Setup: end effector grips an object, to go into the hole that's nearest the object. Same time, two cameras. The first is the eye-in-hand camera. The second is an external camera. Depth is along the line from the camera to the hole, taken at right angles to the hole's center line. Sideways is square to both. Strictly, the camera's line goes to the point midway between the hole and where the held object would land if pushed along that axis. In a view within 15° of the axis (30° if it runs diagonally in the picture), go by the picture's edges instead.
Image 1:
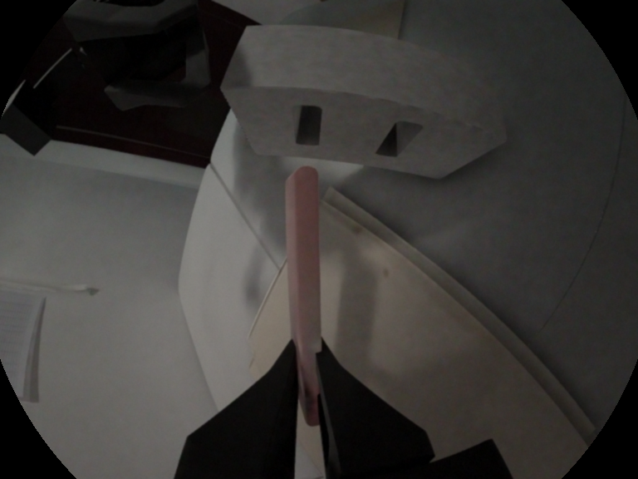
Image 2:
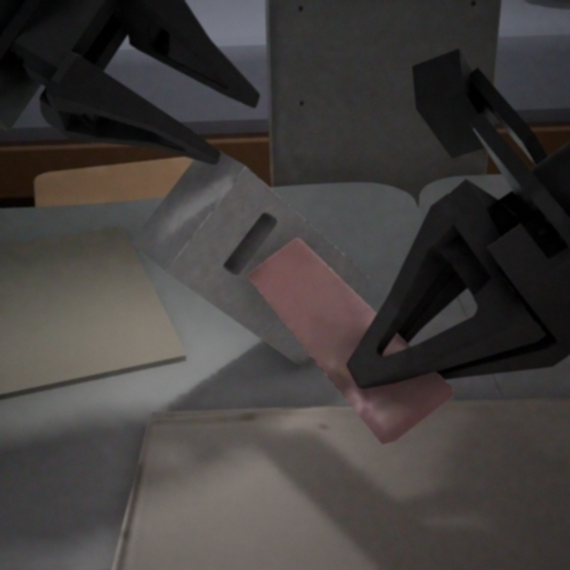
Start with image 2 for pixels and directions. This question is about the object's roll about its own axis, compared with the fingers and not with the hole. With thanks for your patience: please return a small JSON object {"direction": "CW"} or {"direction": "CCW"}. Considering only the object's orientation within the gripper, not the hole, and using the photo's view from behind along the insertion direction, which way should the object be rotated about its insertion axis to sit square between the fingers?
{"direction": "CCW"}
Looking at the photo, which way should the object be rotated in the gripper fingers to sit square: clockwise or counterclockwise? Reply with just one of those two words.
counterclockwise
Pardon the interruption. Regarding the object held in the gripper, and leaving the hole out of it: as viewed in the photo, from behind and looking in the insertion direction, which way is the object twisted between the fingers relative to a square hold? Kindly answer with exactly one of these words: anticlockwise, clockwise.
clockwise
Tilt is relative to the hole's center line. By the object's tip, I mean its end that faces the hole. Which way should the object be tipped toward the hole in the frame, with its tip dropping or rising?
dropping
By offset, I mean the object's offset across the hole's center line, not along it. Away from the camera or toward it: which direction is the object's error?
Toward the camera.
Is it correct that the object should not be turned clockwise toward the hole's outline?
Yes
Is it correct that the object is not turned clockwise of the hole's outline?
No
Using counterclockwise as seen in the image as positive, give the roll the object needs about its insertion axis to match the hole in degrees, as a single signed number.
12.6
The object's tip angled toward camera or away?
toward
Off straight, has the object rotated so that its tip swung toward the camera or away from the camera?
Toward the camera
